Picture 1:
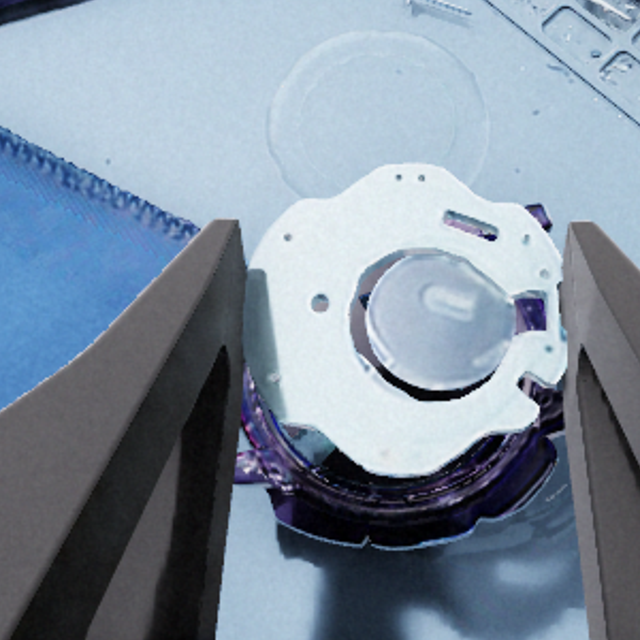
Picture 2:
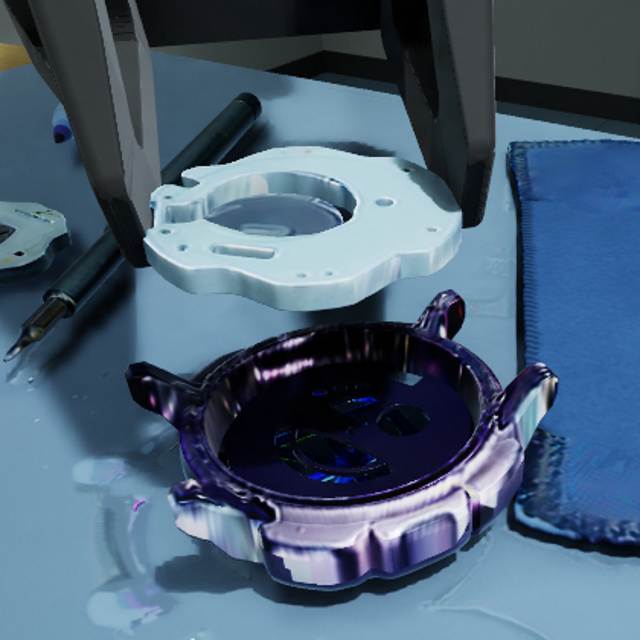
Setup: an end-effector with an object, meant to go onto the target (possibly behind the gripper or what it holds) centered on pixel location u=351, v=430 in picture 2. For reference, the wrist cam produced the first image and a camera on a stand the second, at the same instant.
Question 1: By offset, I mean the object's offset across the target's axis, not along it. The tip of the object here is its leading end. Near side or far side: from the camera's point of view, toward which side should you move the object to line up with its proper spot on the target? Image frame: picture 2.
Near side

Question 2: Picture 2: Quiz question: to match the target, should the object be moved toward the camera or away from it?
Toward it

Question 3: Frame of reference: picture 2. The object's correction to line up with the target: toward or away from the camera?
Toward

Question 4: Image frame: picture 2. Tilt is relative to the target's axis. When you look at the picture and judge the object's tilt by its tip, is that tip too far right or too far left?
The tip is too far left.

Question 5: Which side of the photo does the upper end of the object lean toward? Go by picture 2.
The right.

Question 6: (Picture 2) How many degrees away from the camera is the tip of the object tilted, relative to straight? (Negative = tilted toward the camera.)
1.9°

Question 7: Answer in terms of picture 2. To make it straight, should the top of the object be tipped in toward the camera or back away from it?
It should be tipped 1.9 degrees back away from the camera.

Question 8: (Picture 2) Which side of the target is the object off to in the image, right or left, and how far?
Left, 2.8 mm

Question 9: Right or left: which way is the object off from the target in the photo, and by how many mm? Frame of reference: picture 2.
Left, 2.8 mm

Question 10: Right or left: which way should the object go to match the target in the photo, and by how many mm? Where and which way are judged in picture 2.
Right, 2.8 mm
